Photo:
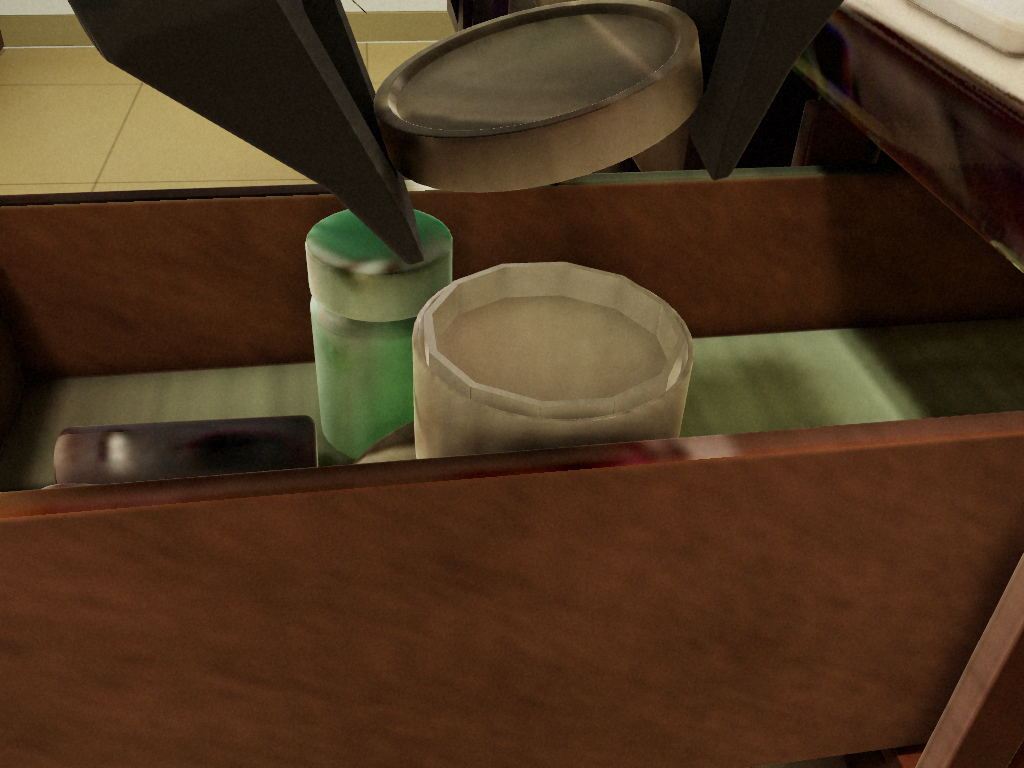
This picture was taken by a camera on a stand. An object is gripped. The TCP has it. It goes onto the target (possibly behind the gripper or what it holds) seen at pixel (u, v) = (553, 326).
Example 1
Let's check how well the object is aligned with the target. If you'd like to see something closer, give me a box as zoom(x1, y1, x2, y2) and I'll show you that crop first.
zoom(290, 0, 820, 530)
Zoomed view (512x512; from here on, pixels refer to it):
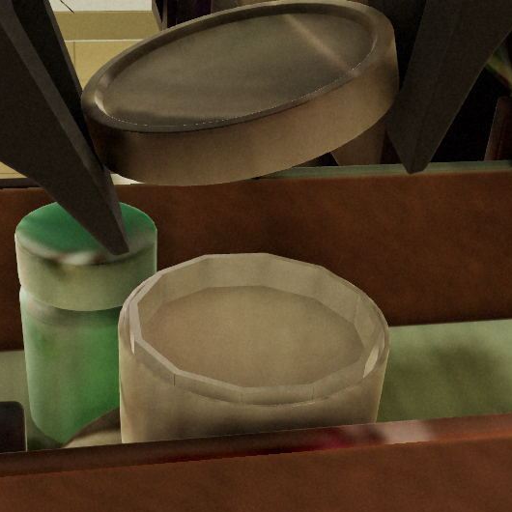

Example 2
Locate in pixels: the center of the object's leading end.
(243, 109)

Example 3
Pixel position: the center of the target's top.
(254, 315)

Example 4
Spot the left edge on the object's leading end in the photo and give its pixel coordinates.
(97, 137)

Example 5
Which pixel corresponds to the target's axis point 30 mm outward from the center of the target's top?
(266, 164)

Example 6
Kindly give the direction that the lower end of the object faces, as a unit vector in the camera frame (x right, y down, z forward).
[0.22, 0.77, 0.60]

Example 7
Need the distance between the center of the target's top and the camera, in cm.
17.8 cm

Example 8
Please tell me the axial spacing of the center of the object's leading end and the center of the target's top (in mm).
35 mm

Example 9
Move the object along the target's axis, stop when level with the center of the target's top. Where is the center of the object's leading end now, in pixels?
(233, 282)

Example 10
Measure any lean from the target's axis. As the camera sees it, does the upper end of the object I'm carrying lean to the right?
No

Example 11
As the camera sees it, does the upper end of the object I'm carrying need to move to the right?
Yes

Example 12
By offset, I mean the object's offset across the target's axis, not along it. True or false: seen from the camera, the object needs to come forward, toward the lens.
True

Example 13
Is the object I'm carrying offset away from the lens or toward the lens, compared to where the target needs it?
It's offset away from the lens.

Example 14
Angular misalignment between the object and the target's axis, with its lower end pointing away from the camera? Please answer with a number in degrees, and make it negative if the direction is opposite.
+2

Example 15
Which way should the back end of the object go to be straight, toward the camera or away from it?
Away from the camera, by 2°.

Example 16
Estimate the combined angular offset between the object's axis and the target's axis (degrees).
15°
